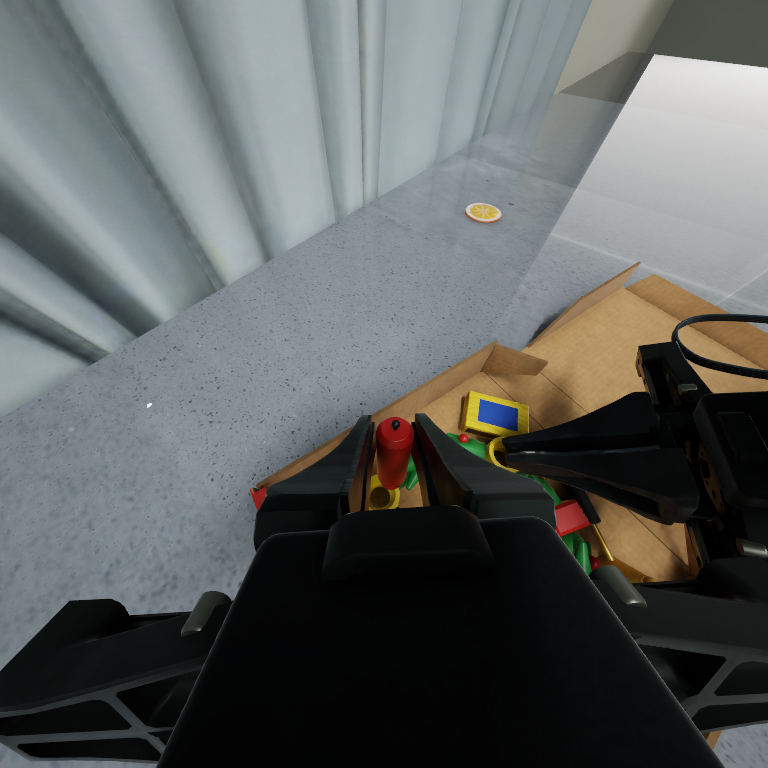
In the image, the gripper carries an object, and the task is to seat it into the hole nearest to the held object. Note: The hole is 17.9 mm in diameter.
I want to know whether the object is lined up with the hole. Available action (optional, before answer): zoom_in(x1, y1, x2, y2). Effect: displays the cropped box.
zoom_in(340, 440, 440, 540)
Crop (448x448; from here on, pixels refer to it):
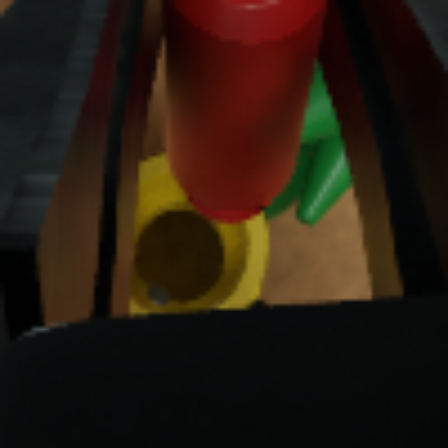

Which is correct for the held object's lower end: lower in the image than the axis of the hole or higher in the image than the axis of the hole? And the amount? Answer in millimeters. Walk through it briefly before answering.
Bottom at (228, 179), hole at (180, 242)
Gap along the axis ≈ 13.7 mm
Pushed straight in, it lands at (223, 197)
Its miss has a component of 45.2 px up in the image
Scale that way ≈ 7.89 px/mm
Offset = 45.2 / 7.89 = 5.7 mm
So: 5.7 mm higher

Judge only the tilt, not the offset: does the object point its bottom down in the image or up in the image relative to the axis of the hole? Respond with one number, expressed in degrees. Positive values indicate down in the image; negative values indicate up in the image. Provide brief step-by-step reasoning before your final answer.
Bottom at (228, 179)
30 mm back along its center line: (238, 66)
If it were straight, that would be at (241, 125)
The difference has a component of 60.5 px up in the image
At about 9.61 px/mm, that's 60.5 / 9.61 = 6.3 mm
Its top leans asin(6.3 / 30) = 12° that way, so its bottom points down in the image
So: +12
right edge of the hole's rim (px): (249, 243)
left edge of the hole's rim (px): (110, 242)
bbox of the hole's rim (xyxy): [111, 170, 248, 320]
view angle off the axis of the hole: 7°
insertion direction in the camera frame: [-0.02, 0.52, 0.86]
